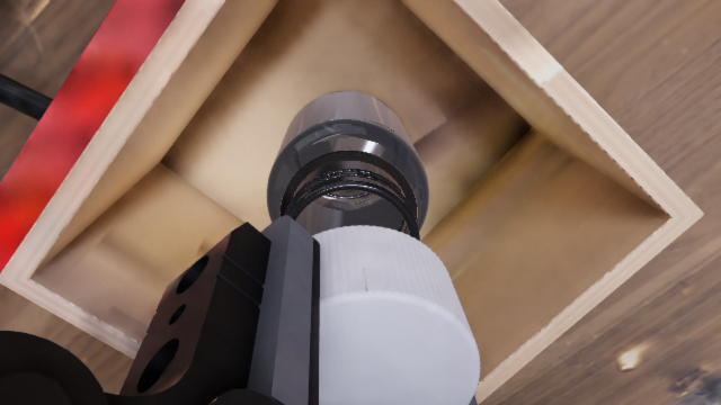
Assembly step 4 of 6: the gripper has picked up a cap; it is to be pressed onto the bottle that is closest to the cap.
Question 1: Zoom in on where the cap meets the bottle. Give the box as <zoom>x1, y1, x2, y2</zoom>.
<zoom>240, 55, 590, 405</zoom>
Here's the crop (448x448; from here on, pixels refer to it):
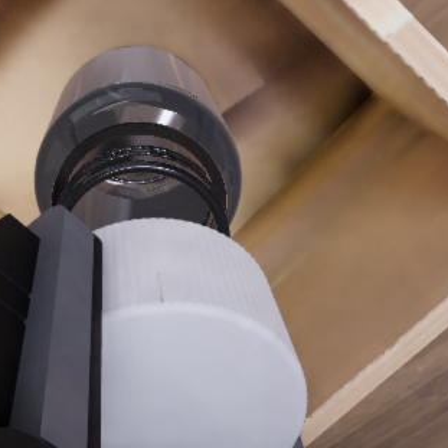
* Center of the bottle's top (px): [141, 247]
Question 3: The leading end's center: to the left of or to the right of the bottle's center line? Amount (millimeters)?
Right, 0.7 mm
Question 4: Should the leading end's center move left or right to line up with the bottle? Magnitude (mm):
Left, 0.7 mm
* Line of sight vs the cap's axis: 41°
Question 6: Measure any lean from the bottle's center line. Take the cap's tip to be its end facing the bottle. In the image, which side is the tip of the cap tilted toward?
Left
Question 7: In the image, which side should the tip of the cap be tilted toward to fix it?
Right
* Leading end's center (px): [149, 324]
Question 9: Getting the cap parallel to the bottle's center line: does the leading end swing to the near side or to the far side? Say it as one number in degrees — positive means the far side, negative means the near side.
+6
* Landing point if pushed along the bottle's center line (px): [145, 250]
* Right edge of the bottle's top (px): [232, 243]
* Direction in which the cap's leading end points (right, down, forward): [-0.09, -0.47, 0.88]
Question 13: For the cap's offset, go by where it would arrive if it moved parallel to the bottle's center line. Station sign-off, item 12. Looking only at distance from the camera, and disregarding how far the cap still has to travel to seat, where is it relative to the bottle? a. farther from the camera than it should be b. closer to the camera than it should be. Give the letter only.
a
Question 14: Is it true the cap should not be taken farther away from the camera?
Yes
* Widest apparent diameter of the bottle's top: 181 px
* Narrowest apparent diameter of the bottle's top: 159 px
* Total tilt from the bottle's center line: 7°
